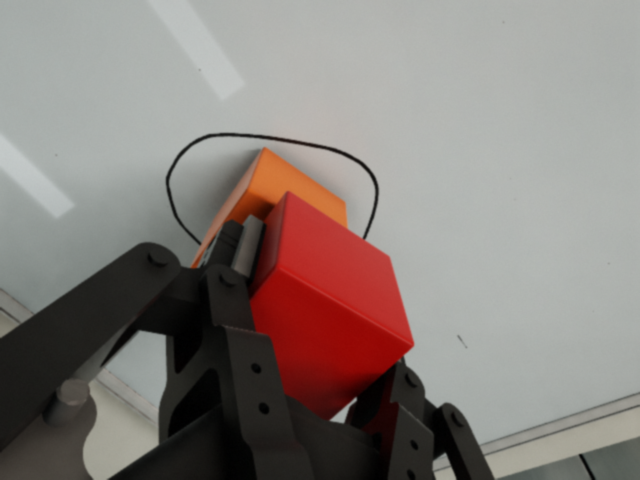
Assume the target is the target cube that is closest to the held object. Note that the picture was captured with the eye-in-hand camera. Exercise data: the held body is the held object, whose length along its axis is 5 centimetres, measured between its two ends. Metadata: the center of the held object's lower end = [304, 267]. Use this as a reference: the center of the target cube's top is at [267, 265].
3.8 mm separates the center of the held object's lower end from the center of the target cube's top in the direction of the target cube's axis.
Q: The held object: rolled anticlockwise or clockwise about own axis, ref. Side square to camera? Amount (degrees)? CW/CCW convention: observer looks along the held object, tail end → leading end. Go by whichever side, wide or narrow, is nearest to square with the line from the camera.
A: 33° clockwise
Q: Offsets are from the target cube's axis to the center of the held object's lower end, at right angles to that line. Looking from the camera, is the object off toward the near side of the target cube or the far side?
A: Near side
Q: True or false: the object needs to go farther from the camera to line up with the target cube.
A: True
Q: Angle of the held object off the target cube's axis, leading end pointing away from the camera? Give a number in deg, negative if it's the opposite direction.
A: 1
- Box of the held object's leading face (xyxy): [220, 188, 391, 332]
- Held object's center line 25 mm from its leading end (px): [302, 307]
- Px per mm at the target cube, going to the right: 2.4
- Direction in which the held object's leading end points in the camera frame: [-0.01, -0.50, 0.86]
